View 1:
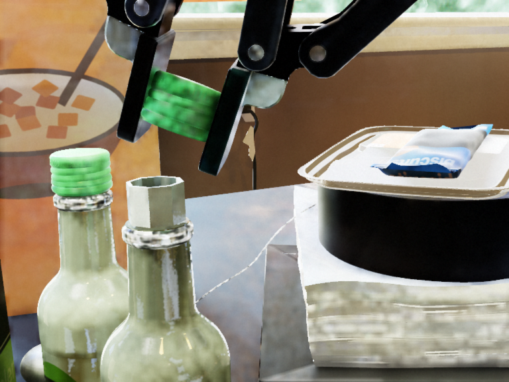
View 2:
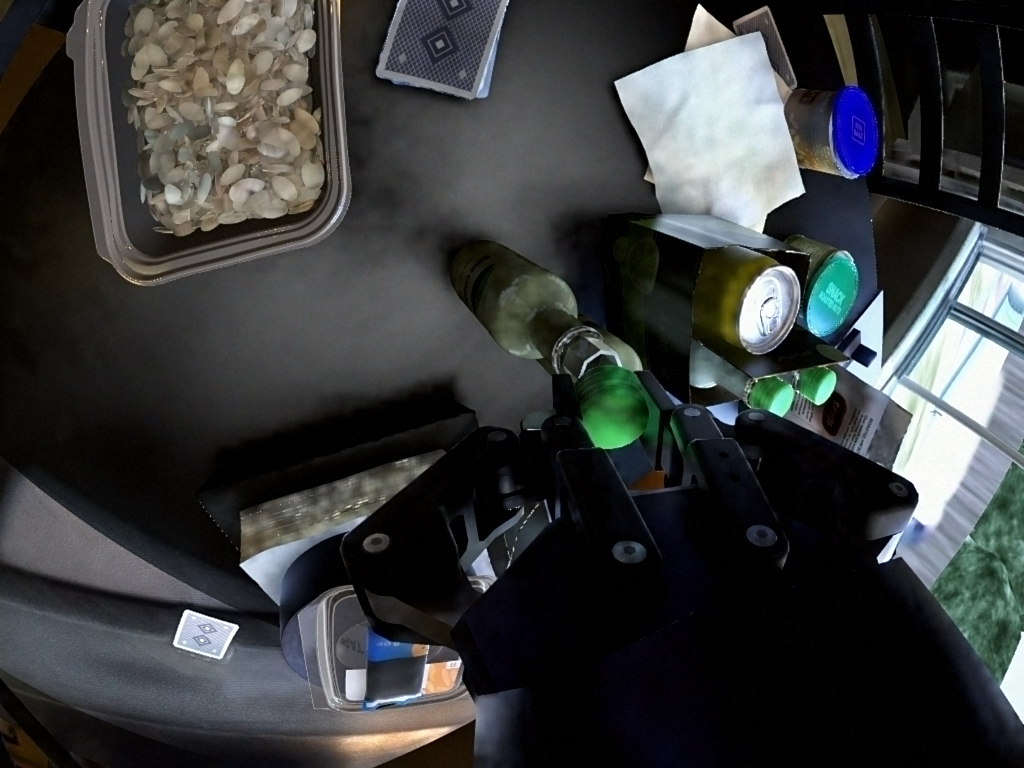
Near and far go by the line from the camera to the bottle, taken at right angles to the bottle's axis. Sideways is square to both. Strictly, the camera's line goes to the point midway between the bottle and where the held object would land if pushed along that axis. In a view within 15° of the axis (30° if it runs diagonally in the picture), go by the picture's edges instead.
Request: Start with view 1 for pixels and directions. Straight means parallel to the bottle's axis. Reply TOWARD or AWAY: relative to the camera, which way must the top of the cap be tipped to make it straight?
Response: TOWARD

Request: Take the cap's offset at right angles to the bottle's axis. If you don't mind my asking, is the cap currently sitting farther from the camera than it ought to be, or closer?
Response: closer

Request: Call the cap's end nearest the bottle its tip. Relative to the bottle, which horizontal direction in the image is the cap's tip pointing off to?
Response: Left

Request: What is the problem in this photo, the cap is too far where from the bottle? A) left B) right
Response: B
